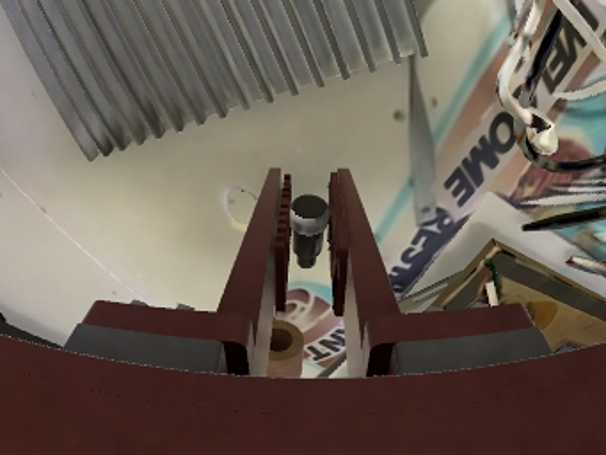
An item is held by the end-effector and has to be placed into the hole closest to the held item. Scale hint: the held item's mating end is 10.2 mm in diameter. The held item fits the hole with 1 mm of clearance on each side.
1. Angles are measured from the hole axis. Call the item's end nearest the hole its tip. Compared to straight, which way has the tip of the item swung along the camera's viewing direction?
Away from the camera
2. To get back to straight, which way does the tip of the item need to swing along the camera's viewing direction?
Toward the camera
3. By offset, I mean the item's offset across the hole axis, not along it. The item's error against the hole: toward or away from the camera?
Away
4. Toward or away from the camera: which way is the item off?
Away from the camera
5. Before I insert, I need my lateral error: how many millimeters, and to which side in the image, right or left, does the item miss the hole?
10 mm, right
